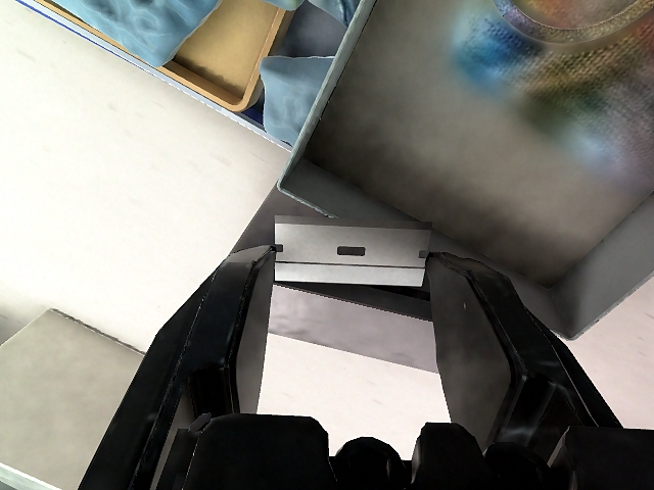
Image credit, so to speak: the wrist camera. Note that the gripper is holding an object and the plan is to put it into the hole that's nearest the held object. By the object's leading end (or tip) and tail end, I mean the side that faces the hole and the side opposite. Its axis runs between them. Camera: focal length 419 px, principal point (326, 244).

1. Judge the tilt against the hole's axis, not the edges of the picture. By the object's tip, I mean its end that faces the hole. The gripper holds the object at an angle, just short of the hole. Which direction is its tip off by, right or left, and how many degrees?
Right, 7 degrees
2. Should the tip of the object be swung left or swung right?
It should be swung left.
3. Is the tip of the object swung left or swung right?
It's swung right.
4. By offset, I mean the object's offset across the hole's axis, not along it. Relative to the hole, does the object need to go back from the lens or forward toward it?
Back from the lens, 9 mm.
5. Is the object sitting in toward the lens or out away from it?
in
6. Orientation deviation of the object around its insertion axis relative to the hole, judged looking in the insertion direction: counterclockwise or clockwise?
counterclockwise
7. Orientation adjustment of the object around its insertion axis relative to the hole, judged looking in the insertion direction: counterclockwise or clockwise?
clockwise
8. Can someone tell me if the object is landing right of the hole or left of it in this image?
It's landing left of it.
